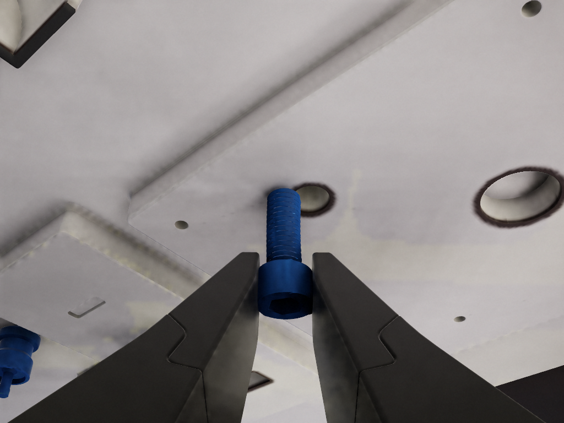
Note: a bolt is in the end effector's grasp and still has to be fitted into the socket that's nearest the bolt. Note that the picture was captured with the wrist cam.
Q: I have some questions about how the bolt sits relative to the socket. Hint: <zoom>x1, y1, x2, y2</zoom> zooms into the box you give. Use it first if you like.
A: <zoom>170, 130, 360, 320</zoom>
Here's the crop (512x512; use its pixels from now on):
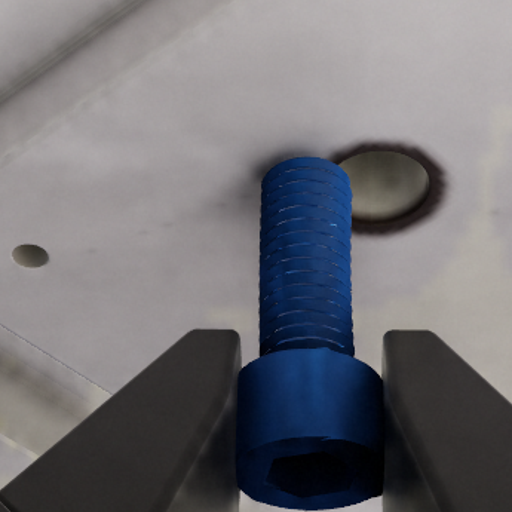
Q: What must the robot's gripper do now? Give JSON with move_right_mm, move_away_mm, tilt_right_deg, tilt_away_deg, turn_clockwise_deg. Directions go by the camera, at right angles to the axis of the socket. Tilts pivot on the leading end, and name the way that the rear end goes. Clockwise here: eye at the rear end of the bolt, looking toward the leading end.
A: {"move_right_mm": 6.1, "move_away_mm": 2.0, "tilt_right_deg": -1, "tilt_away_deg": -6, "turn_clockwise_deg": 0}
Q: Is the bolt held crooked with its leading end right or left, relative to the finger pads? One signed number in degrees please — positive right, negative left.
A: -1
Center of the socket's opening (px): (377,189)
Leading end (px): (306,184)
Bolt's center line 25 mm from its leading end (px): (309,442)
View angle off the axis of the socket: 48°
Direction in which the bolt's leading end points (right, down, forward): [-0.01, -0.81, 0.58]
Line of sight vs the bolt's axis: 53°
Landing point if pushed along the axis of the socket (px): (306,174)
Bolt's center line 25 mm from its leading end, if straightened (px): (303,426)
